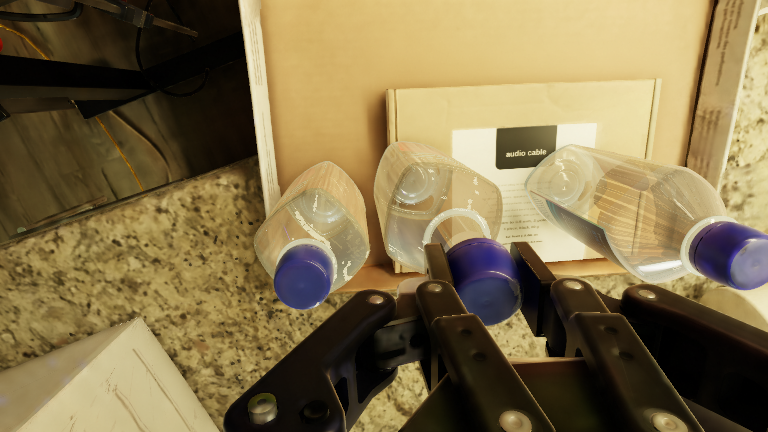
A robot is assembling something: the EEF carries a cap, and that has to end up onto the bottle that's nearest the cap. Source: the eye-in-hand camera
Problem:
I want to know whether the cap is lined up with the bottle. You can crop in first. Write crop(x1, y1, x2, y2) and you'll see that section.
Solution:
crop(430, 210, 540, 320)
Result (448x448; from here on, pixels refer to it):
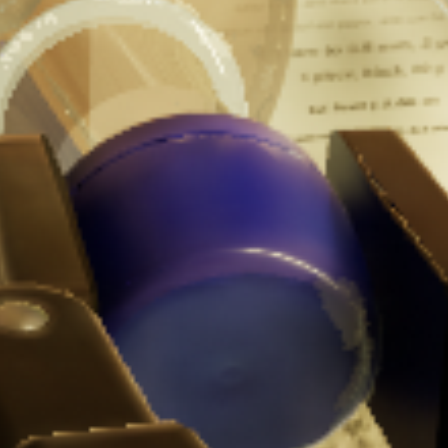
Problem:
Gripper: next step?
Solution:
Swing the cap's tail end 4° to the right and 15° toward the top of the picture, pivoting on its leading end. Then slide it straight on.
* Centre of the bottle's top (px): (152, 186)
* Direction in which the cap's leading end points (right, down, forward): [-0.01, -0.53, 0.85]
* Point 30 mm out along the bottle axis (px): (244, 311)
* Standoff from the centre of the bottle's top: 10.9 mm
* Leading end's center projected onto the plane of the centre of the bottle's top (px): (153, 185)
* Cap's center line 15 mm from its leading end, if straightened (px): (230, 290)
